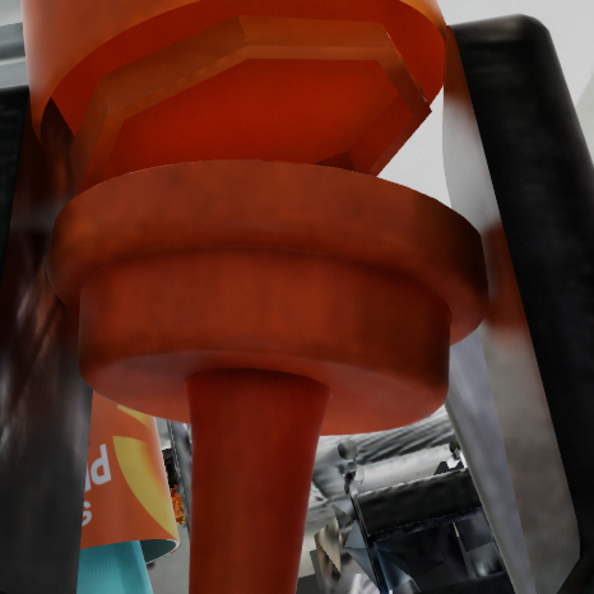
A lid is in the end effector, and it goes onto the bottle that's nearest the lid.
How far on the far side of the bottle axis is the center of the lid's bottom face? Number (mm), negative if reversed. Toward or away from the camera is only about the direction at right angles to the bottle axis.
5.8

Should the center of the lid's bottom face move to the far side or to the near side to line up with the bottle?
Near side

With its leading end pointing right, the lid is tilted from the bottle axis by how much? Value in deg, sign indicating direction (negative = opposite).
16

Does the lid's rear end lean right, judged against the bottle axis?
No
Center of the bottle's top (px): (253, 156)
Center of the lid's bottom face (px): (262, 251)
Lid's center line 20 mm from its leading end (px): (260, 512)
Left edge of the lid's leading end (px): (63, 255)
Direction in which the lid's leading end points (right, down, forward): [0.07, -0.84, 0.53]
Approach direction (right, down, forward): [-0.20, -0.81, 0.56]
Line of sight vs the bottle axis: 61 deg
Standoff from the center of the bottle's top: 5.7 mm
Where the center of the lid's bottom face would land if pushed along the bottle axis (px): (245, 192)
